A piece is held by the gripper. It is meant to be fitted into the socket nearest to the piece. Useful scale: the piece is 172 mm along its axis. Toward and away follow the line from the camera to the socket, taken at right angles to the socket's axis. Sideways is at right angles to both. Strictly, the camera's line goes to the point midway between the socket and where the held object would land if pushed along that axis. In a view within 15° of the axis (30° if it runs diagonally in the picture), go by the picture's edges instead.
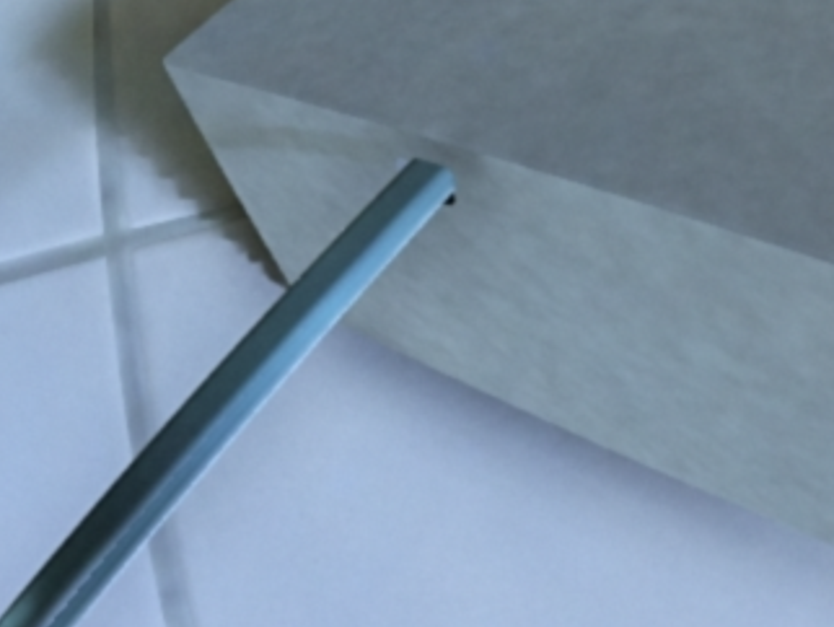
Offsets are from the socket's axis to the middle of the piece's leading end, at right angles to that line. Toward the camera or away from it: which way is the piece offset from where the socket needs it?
Toward
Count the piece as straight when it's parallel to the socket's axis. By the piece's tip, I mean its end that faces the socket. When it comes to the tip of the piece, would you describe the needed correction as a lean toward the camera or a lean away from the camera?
Toward
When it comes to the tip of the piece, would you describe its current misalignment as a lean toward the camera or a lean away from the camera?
Away
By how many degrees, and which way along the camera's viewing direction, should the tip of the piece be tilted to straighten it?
3° toward the camera
